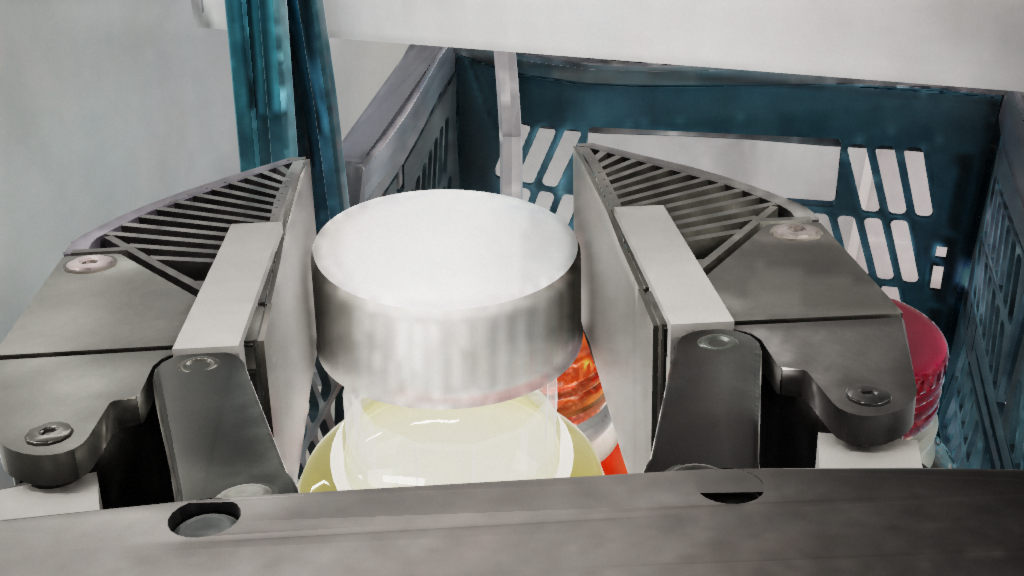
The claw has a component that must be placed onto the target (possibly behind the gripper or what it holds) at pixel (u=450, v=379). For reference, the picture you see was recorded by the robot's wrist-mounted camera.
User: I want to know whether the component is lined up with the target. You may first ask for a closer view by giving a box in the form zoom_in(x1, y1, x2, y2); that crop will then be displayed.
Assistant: zoom_in(250, 126, 700, 576)
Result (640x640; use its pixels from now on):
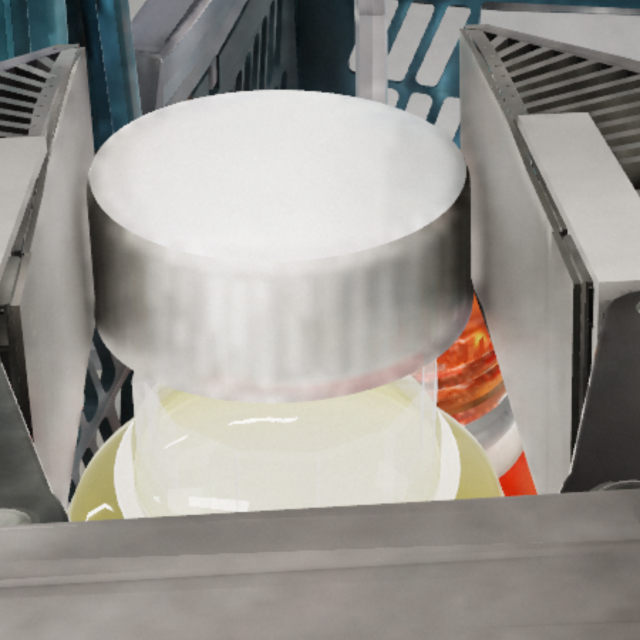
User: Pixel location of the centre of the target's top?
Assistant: (285, 360)
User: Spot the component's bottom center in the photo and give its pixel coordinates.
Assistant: (283, 299)
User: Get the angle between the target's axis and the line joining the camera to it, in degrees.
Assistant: 52
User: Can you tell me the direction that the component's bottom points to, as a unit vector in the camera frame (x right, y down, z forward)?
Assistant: [0.00, 0.89, 0.46]
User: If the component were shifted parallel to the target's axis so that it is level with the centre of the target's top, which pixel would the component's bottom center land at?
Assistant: (285, 382)
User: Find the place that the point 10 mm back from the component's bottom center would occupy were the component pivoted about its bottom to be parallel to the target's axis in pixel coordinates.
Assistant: (282, 219)
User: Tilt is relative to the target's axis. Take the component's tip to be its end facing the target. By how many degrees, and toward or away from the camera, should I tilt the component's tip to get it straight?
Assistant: 6 degrees, away from the camera.
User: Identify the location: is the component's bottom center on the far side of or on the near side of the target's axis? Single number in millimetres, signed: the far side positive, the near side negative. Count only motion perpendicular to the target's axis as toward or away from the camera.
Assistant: -3.8
